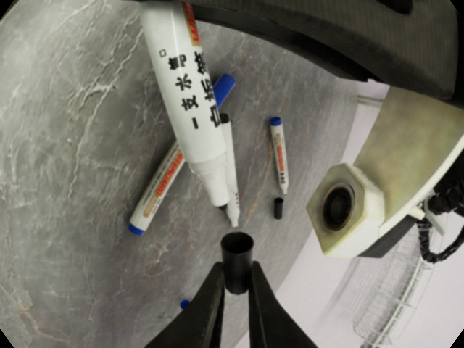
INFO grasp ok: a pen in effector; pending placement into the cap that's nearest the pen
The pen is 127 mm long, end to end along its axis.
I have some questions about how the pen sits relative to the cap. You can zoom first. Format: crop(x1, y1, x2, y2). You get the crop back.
crop(120, 120, 300, 300)
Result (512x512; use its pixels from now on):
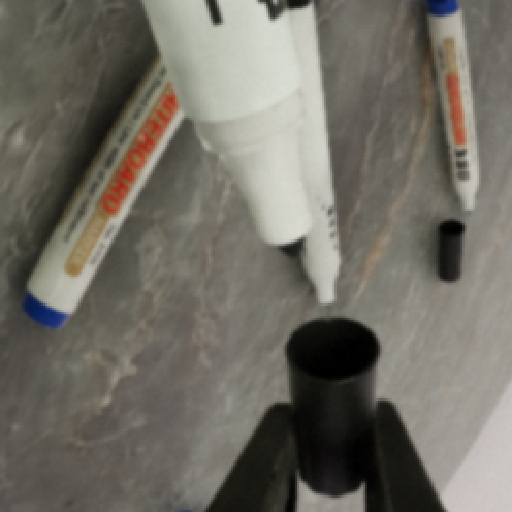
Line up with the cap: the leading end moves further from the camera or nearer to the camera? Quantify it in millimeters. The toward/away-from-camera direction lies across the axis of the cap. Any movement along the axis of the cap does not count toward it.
0.6 mm further
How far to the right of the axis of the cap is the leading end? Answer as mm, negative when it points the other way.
-4.6
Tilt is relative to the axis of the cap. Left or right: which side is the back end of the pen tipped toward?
Left
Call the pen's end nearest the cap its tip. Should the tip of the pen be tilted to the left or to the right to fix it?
The tip should be tilted to the left.
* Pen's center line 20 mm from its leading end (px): [251, 121]
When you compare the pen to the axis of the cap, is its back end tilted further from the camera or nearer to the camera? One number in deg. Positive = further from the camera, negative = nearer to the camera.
-6.0
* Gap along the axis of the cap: 17.4 mm
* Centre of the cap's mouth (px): [332, 347]
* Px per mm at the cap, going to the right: 6.8
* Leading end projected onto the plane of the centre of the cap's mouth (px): [301, 351]
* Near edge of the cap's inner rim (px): [335, 377]
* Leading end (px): [295, 256]
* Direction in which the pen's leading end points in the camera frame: [0.22, 0.84, 0.50]
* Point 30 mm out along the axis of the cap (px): [329, 165]
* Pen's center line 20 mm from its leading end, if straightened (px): [287, 109]
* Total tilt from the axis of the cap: 12.8°
